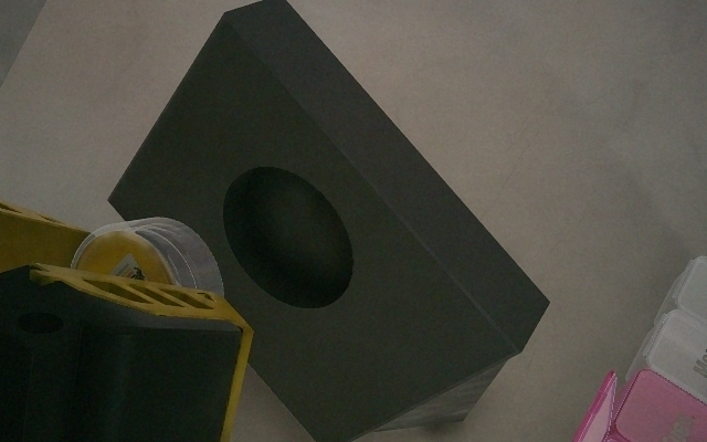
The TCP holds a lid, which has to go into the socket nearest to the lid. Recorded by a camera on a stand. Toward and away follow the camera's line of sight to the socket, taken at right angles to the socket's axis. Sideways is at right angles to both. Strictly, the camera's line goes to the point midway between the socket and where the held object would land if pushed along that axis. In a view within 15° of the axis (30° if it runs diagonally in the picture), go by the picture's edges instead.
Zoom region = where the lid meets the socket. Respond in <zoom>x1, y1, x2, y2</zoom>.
<zoom>30, 12, 460, 442</zoom>
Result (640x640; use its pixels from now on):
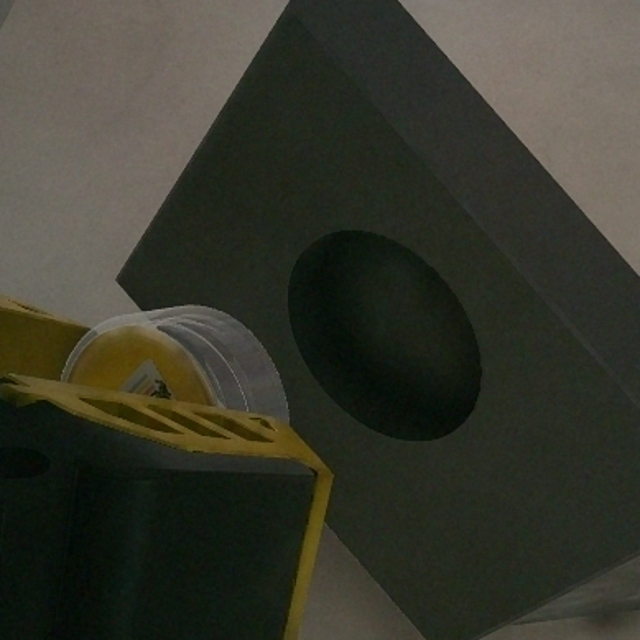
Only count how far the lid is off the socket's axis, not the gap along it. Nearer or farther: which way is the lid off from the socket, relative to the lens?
Farther
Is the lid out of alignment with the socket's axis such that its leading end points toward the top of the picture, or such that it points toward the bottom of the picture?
down
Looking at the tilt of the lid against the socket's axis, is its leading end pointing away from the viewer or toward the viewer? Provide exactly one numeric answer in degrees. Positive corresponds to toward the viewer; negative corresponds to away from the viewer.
-15.6
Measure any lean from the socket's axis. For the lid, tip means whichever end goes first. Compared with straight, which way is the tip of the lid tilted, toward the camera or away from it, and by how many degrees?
Away from the camera, 15.6°
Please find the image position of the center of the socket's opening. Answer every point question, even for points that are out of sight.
[380, 339]
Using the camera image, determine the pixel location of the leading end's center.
[200, 414]
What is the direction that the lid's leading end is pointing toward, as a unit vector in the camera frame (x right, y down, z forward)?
[0.45, -0.10, 0.89]
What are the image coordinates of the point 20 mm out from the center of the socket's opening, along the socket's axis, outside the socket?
[304, 397]
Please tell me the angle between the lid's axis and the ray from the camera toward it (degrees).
43.4
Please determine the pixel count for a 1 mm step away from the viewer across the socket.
4.1
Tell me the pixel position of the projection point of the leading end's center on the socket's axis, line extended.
[320, 385]
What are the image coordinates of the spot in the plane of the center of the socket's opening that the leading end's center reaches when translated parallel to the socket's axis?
[261, 372]
